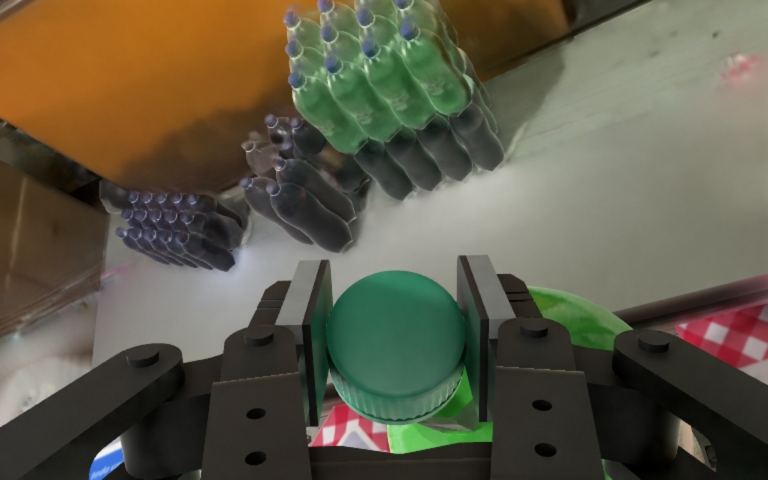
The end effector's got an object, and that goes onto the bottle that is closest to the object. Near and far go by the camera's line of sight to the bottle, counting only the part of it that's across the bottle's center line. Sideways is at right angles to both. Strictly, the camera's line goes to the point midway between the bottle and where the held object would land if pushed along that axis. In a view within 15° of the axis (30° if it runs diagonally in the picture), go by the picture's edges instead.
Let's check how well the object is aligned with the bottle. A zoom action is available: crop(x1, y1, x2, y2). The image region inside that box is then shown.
crop(270, 230, 510, 470)
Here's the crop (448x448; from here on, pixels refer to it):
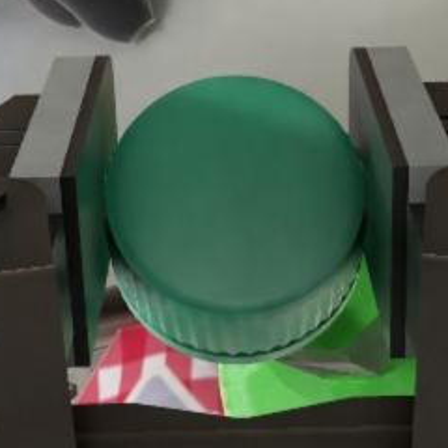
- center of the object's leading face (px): x=236, y=239
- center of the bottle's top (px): x=314, y=266
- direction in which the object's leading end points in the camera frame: [0.03, 0.53, 0.85]
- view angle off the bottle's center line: 24.8 degrees
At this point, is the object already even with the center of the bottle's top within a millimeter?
no
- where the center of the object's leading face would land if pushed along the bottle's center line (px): x=274, y=260
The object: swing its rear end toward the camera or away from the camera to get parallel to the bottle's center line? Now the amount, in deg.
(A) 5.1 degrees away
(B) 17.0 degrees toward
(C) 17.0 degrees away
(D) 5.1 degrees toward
C
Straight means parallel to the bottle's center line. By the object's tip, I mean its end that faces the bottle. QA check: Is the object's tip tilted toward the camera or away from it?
The tip is tilted 17.0° away from the camera.
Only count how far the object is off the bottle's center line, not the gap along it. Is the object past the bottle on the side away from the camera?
Yes
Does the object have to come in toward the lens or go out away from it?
in
